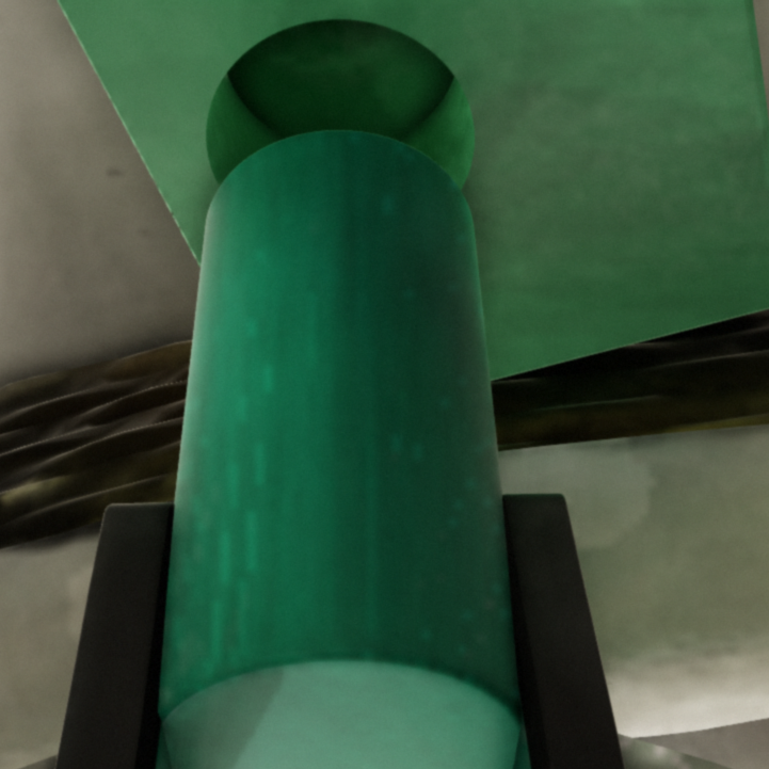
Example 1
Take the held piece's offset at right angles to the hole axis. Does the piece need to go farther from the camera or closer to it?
Closer to the camera, by 4.6 mm.
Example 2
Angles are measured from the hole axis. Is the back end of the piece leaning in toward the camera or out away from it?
away
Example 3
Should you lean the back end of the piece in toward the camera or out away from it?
toward
